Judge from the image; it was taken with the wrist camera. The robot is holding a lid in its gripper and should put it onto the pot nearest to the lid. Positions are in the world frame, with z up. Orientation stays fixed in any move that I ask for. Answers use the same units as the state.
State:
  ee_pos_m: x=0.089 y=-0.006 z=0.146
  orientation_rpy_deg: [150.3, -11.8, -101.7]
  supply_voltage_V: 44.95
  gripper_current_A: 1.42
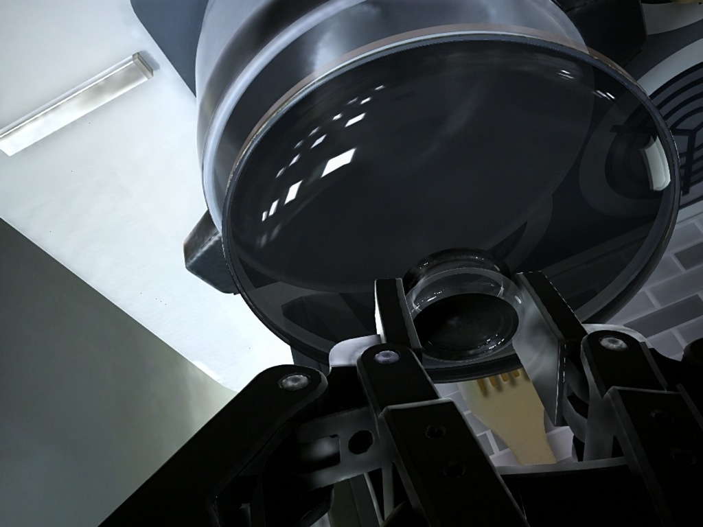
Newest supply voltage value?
44.95 V

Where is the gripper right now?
x=0.089 y=-0.006 z=0.146

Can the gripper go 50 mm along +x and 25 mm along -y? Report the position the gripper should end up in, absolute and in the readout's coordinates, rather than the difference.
x=0.139 y=-0.031 z=0.146
